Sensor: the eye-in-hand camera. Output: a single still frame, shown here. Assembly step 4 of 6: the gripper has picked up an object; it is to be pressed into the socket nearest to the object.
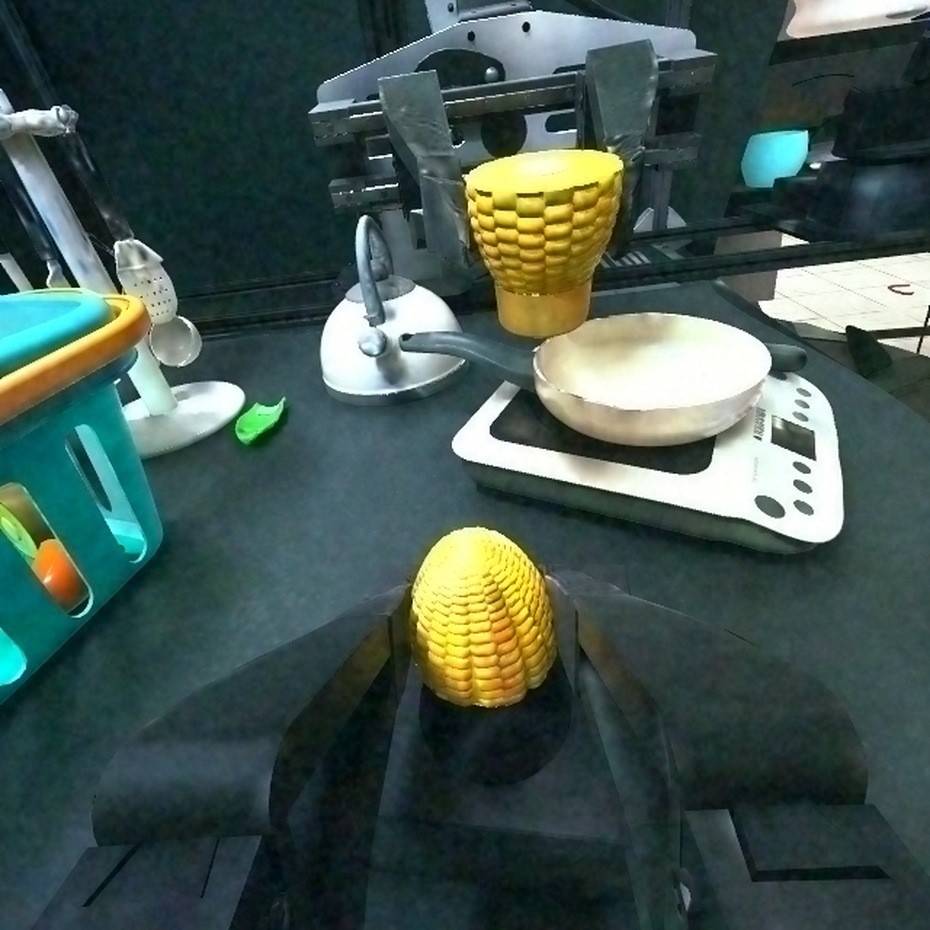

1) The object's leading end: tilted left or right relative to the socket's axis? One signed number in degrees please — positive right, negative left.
0.3
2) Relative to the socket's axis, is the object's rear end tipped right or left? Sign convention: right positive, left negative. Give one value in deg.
-0.3
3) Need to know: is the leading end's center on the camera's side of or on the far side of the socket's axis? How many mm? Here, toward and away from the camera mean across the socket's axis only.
9 mm to the far side
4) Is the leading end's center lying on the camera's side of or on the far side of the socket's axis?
Far side
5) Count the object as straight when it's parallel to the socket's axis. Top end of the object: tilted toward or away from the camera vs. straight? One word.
toward
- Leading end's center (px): [484, 638]
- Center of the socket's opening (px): [493, 699]
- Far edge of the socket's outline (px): [483, 634]
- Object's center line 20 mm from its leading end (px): [476, 592]
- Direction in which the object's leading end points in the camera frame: [0.12, 0.79, 0.61]
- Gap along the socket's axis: 16 mm
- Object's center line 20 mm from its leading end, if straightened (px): [476, 590]
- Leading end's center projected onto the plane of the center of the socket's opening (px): [489, 670]
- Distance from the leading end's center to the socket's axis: 9 mm
